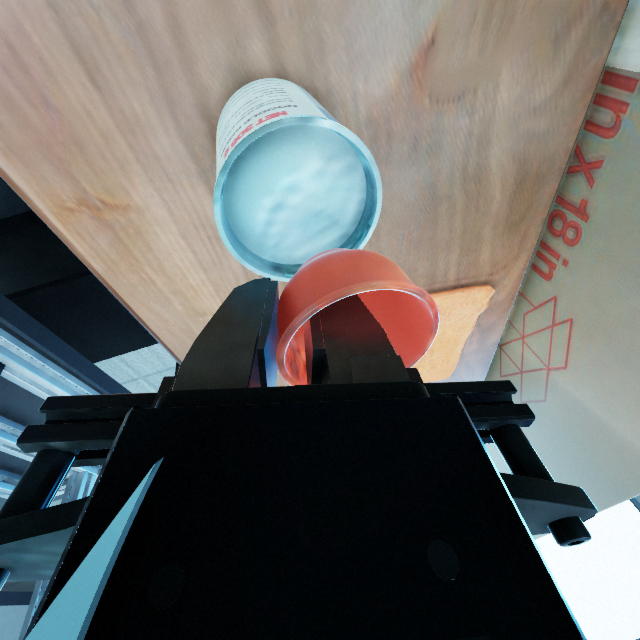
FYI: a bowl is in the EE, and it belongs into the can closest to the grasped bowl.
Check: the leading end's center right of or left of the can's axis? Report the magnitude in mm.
0.7 mm right
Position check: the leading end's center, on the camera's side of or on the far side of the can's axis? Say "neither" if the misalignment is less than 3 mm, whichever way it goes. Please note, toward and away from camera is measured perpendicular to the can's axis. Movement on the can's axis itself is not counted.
Far side
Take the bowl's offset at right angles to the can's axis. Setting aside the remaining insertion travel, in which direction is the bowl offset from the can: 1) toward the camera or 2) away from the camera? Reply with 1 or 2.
2
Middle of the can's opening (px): [302, 215]
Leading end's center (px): [331, 281]
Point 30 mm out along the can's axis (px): [320, 259]
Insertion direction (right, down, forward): [-0.23, -0.70, 0.68]
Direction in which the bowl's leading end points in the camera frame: [-0.23, -0.69, 0.69]
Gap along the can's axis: 27.1 mm
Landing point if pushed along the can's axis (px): [315, 241]
